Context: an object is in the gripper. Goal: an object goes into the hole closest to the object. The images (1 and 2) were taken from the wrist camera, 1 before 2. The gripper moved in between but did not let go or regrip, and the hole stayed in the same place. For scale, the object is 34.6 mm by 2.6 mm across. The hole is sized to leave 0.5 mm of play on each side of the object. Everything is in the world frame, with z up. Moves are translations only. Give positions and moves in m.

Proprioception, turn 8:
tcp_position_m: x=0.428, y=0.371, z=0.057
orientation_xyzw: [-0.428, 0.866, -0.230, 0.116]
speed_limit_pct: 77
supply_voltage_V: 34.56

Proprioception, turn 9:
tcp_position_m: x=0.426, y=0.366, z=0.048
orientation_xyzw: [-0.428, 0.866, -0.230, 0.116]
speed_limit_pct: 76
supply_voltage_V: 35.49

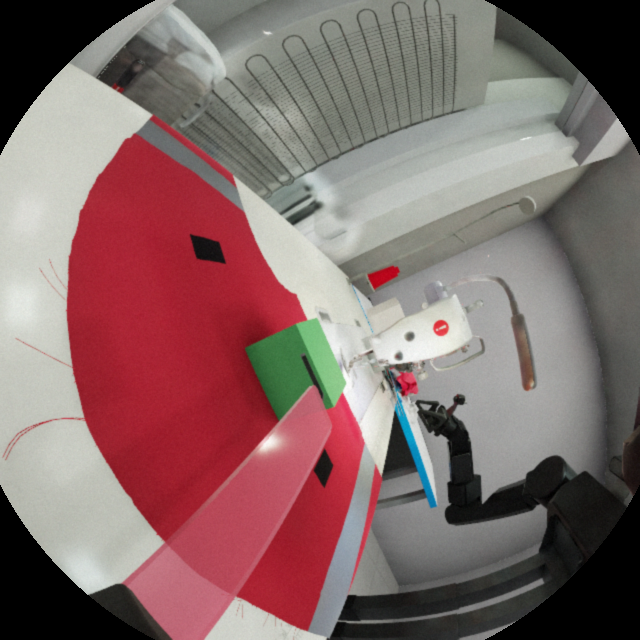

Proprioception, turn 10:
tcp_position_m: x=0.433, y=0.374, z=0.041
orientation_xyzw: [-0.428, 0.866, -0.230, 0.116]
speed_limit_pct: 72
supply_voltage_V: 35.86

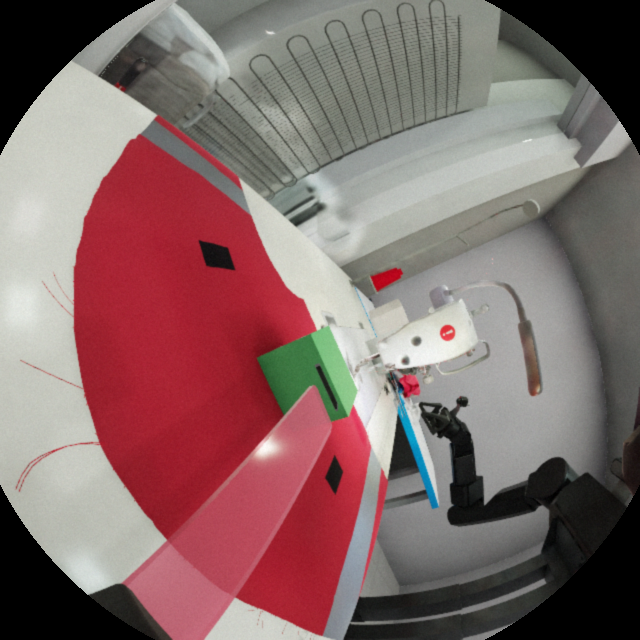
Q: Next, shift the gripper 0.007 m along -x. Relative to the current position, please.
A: x=-0.007, y=0.000, z=0.000
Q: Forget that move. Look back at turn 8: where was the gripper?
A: x=0.428, y=0.371, z=0.057
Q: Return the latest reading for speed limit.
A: 72%
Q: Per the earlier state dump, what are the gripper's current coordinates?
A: x=0.433, y=0.374, z=0.041
